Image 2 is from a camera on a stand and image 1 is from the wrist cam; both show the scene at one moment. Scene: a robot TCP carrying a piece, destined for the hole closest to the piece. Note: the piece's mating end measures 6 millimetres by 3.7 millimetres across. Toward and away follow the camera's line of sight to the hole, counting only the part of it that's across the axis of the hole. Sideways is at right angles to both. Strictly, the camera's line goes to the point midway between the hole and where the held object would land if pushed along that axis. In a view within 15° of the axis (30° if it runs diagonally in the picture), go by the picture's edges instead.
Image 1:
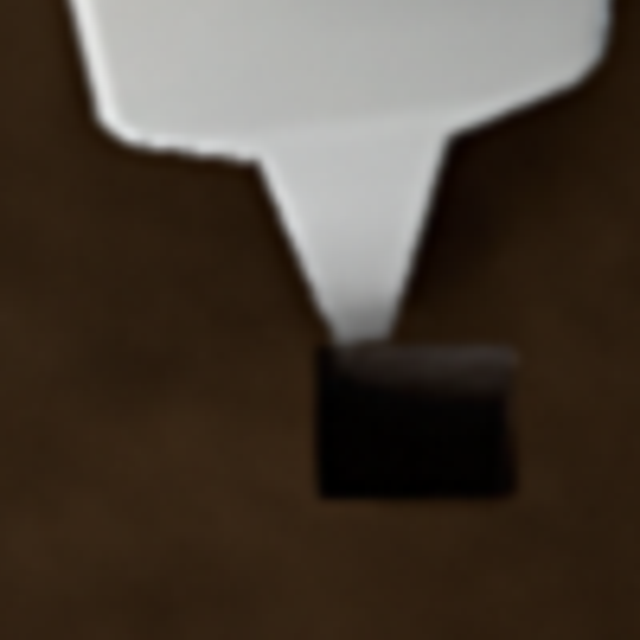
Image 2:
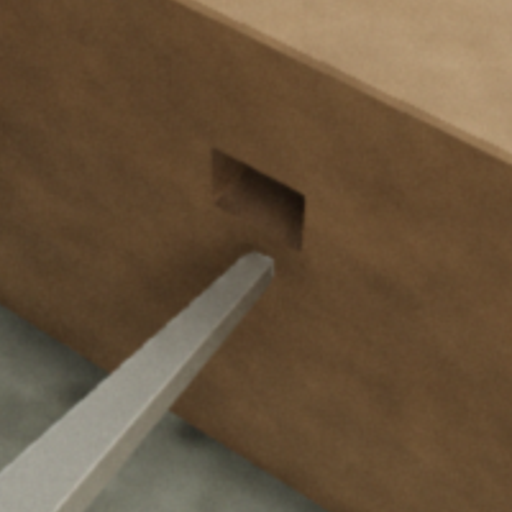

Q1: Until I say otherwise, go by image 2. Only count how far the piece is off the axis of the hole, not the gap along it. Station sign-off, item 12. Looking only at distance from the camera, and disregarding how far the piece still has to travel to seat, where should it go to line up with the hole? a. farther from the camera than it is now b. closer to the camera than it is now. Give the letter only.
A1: b
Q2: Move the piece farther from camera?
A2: No
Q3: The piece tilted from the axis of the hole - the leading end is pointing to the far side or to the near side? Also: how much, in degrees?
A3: far side, 5 degrees
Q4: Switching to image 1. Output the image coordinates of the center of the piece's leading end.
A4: (359, 320)
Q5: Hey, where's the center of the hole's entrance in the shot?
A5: (415, 421)
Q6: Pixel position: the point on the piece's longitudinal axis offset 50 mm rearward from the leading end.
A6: (345, 97)
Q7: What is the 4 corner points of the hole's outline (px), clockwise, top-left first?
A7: (314, 345), (514, 344), (517, 498), (314, 498)
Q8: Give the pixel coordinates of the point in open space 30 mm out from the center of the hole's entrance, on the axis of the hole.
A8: (422, 251)
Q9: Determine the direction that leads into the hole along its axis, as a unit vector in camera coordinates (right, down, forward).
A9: [0.00, 0.43, 0.90]
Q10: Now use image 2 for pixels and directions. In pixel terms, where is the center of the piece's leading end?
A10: (264, 263)
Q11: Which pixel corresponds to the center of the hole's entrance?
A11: (256, 199)
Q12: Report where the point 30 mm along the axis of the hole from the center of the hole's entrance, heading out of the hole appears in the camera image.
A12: (40, 428)
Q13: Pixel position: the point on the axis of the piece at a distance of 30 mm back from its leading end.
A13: (53, 483)
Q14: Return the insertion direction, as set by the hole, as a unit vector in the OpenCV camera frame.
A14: [0.60, -0.64, 0.48]
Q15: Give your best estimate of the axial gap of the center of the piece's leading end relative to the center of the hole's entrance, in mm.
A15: 2.6 mm
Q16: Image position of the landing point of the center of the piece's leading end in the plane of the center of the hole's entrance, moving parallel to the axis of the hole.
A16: (280, 245)
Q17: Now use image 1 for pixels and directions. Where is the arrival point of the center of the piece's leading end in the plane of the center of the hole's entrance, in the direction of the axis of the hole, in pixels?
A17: (359, 334)
